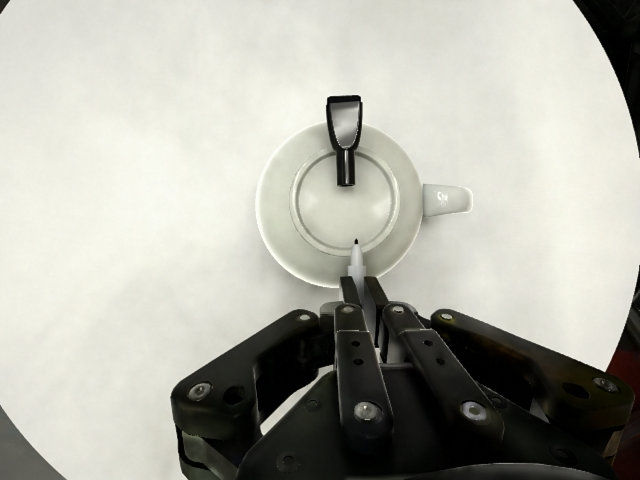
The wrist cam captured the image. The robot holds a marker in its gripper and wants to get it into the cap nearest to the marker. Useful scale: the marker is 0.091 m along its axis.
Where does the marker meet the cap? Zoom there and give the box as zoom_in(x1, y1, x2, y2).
zoom_in(290, 150, 440, 300)
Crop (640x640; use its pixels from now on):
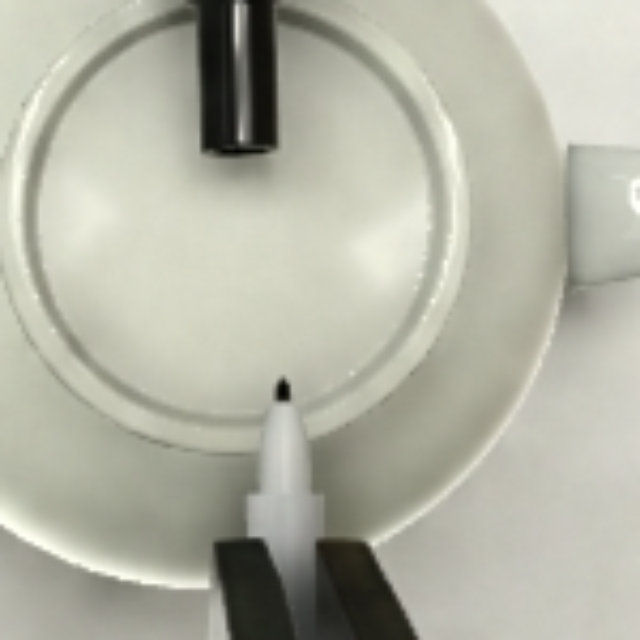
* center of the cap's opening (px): (240, 152)
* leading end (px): (282, 374)
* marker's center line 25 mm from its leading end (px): (285, 562)
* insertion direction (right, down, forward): [-0.04, -1.00, -0.05]
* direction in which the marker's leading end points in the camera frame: [0.00, -1.00, 0.10]
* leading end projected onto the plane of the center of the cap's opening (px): (275, 157)
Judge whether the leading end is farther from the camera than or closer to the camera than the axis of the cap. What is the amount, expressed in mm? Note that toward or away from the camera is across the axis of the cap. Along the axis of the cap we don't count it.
Can't tell exactly from this view: probably between 2.0 mm closer and 16.0 mm farther. A closer look or another angle would help.
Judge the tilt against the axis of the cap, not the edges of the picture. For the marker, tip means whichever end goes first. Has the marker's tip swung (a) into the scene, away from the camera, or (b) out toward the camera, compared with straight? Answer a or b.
a
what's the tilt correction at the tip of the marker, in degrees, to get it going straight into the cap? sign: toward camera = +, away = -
+8°
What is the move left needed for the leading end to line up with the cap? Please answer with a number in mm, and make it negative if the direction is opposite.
4.6
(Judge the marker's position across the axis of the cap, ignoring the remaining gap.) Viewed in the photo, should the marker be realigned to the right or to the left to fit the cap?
Left
